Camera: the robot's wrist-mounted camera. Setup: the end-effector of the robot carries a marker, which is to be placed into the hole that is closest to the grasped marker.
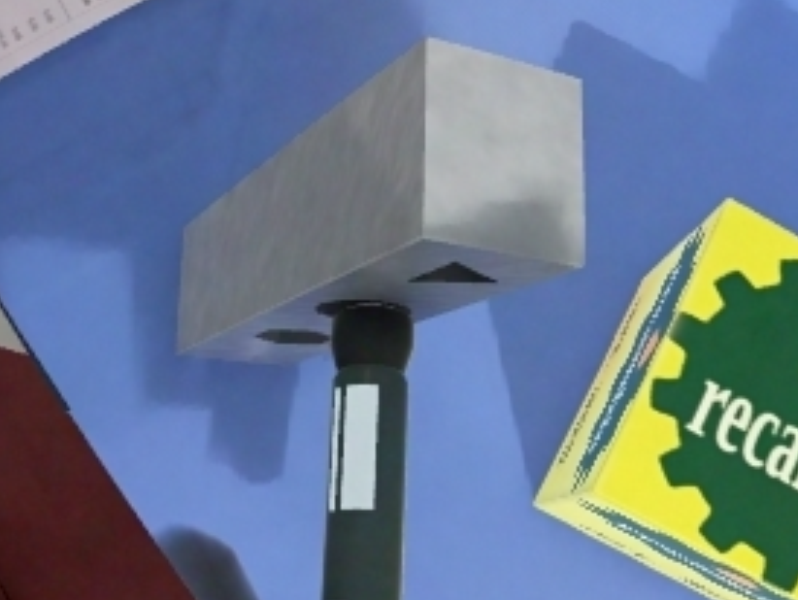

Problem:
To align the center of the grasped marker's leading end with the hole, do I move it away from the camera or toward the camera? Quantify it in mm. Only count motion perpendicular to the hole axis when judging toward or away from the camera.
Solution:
Hard to tell from this view: probably between 2.0 mm toward and 11.0 mm away. I'd look again from closer, or from another side.

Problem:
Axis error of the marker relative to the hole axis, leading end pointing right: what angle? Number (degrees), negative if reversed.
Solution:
0

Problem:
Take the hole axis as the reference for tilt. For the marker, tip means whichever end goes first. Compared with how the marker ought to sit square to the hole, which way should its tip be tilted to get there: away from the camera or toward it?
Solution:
Toward it

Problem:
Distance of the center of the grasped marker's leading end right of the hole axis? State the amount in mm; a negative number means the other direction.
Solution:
2.1
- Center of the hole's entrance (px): (363, 310)
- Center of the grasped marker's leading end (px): (373, 314)
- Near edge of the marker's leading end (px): (373, 299)
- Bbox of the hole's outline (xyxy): [314, 299, 412, 320]
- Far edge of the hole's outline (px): (363, 320)
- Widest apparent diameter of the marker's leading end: 77 px
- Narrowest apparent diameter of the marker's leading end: 28 px
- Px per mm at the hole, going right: 4.6
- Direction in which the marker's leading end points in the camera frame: [0.04, -0.96, 0.28]
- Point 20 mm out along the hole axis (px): (360, 402)
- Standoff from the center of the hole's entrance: 1.5 mm
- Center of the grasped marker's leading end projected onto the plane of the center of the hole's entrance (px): (373, 307)
